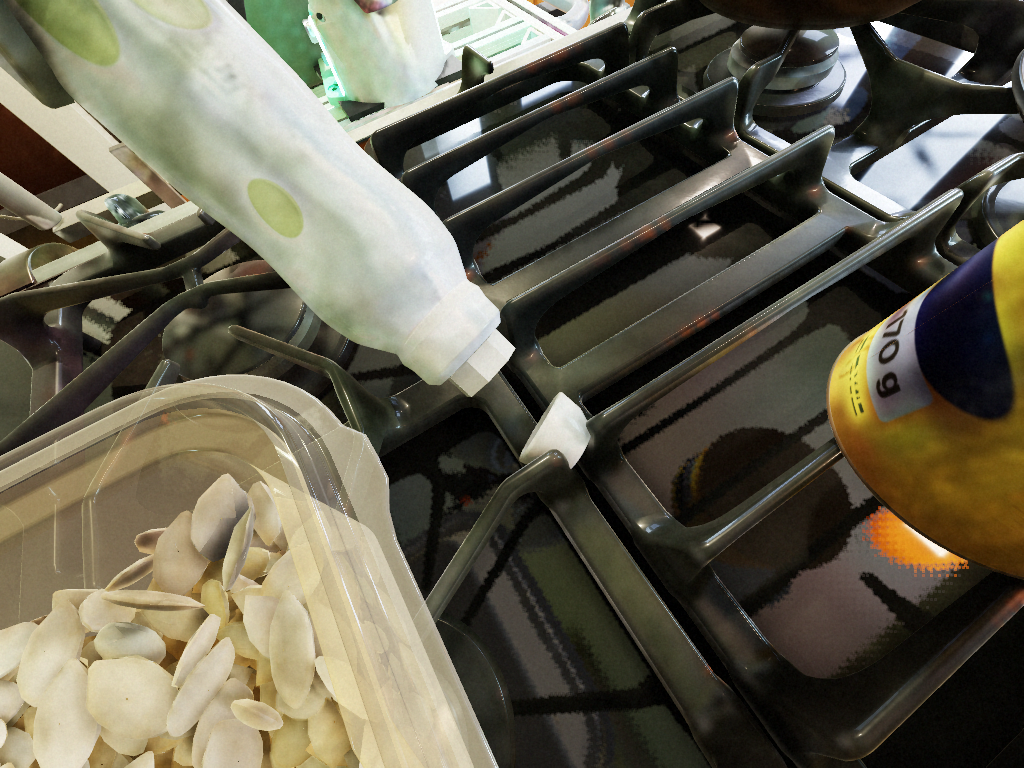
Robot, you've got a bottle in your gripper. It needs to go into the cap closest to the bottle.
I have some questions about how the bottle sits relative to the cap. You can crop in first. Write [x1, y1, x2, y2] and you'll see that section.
[280, 160, 620, 500]
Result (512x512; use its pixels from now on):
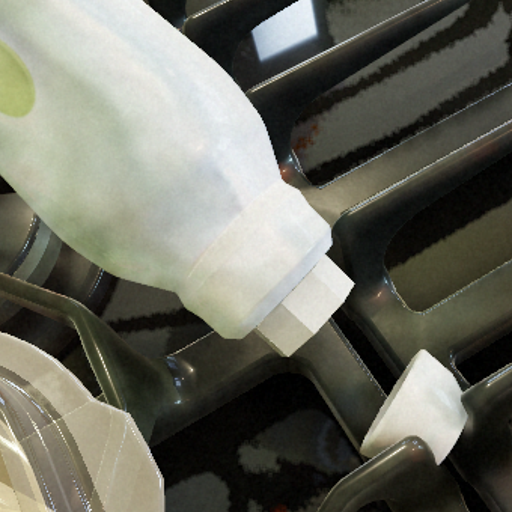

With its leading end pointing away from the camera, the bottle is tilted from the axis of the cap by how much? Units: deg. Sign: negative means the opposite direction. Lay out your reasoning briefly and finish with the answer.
If it were straight, the bottle would be seen about 97° from end-on
It's seen about 83° from end-on
Its back end leans 97 - 83 = 14° toward the camera, so its leading end points away from the camera
Final answer: +14
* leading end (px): (317,320)
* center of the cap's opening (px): (389,399)
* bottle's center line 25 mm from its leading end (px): (243,249)
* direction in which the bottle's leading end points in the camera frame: [0.71, 0.68, 0.19]

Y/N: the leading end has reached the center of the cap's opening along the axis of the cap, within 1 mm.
no
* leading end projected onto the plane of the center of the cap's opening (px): (407,374)
